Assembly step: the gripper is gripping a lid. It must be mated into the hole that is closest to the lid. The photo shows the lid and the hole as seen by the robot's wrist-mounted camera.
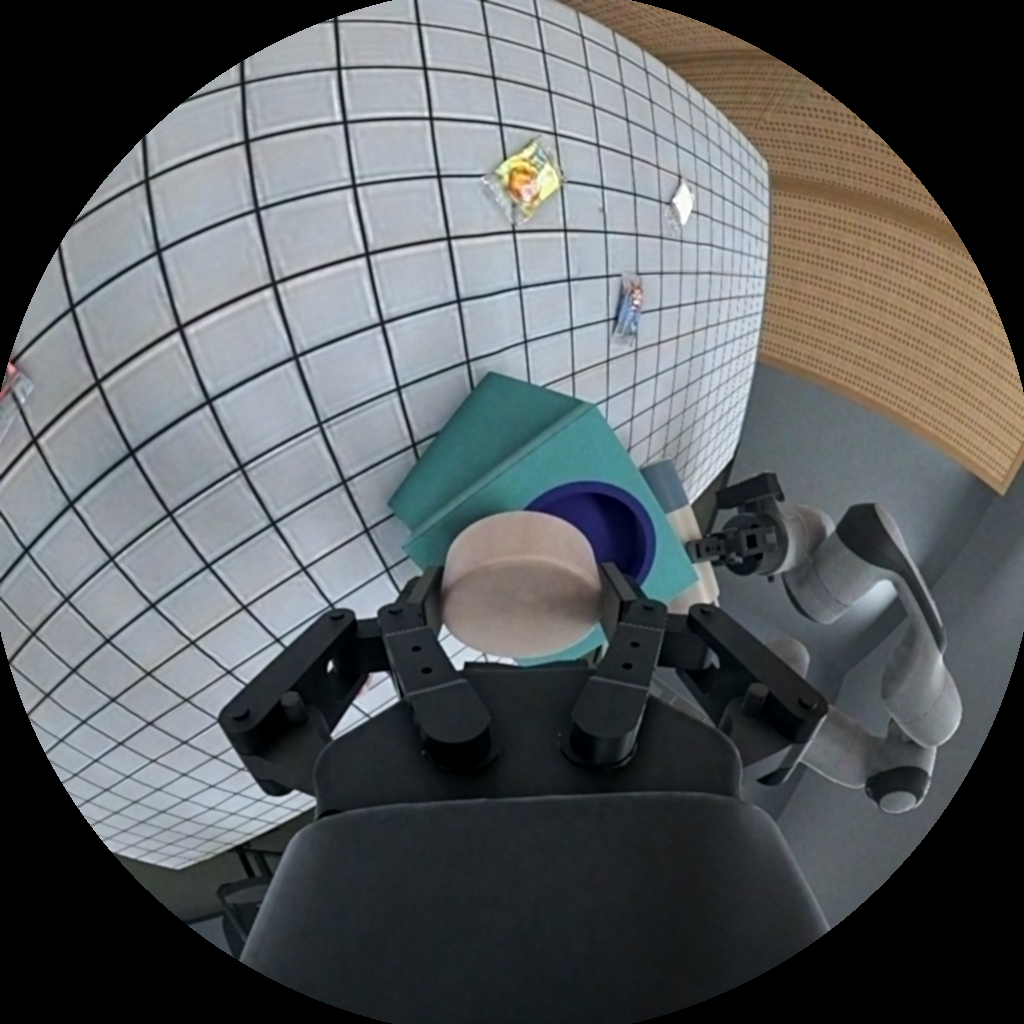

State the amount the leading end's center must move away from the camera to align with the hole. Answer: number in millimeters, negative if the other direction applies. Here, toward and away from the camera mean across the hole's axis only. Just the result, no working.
12.9
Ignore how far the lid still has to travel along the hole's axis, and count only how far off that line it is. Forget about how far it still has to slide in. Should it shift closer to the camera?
No
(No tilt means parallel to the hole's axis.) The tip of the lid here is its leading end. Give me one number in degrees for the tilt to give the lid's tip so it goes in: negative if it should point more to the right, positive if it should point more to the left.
+4°
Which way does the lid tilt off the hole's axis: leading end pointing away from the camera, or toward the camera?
Toward
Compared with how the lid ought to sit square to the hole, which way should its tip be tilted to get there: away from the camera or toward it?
Away from the camera
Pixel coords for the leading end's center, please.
[520, 570]
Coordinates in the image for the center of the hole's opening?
[582, 556]
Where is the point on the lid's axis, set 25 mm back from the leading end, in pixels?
[522, 616]
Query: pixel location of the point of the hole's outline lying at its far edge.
[592, 609]
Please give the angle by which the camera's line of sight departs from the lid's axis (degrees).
46°
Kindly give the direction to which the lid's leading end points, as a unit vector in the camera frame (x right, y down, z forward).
[-0.01, -0.59, 0.80]
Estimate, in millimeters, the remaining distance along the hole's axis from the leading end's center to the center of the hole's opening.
21.0 mm
